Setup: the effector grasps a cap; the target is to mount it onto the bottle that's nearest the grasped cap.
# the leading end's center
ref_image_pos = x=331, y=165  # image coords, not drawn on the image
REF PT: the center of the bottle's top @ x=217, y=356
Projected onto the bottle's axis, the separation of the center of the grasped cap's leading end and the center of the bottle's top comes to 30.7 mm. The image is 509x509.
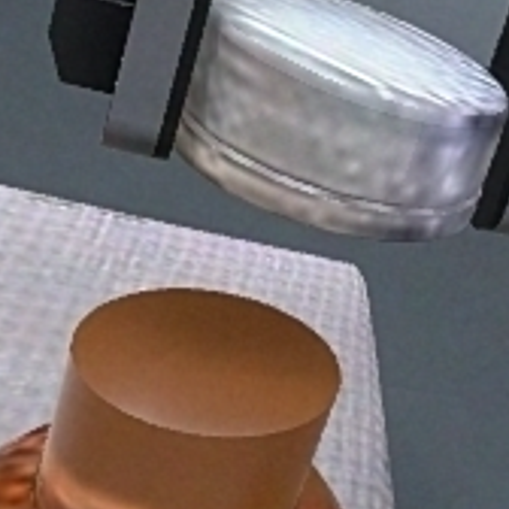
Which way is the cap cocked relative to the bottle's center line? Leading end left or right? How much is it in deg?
0°

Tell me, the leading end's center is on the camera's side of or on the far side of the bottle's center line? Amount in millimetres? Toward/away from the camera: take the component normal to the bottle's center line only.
7 mm to the far side

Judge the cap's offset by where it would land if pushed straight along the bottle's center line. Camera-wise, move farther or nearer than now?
Nearer

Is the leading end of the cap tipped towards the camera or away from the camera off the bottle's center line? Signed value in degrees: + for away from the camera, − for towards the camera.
0

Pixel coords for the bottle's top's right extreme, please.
x=342, y=384

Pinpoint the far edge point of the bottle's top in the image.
x=241, y=295

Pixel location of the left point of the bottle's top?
x=76, y=324

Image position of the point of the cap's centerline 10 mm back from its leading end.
x=354, y=103

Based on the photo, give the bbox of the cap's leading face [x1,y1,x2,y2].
[164, 96, 472, 243]

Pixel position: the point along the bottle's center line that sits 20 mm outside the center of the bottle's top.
x=259, y=239

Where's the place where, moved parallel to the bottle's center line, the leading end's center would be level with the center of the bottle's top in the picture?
x=266, y=339
